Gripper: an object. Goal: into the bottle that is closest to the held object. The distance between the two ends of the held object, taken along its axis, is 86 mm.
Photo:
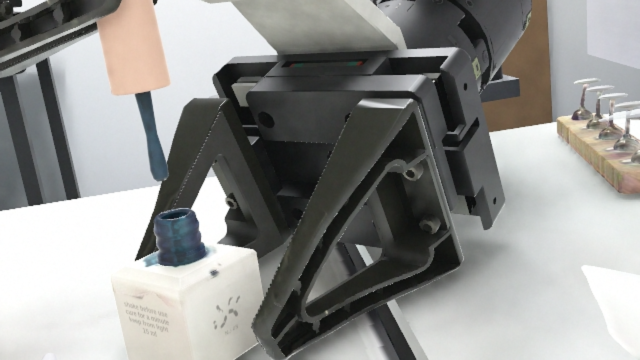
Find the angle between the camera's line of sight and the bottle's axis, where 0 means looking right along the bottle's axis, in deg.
74 degrees
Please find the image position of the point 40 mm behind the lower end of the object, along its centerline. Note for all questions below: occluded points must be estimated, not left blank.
(129, 31)
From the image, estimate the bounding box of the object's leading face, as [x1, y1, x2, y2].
[153, 178, 169, 182]
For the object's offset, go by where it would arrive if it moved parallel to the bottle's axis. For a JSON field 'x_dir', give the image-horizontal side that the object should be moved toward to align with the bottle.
right
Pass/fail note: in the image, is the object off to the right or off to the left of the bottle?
Off to the left
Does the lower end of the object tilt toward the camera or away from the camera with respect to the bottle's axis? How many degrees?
Toward, 1 degree
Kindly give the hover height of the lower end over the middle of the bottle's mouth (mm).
9.8 mm
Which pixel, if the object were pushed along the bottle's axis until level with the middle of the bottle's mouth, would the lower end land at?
(168, 214)
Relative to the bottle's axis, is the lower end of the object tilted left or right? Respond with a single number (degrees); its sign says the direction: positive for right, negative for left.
1
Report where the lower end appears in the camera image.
(161, 180)
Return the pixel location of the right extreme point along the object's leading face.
(169, 178)
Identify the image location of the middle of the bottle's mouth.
(174, 214)
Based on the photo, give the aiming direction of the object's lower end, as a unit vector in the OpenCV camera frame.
[0.15, 0.96, 0.25]
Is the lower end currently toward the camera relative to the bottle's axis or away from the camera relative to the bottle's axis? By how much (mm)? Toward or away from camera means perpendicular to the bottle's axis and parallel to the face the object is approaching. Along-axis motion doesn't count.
Away, 0.8 mm
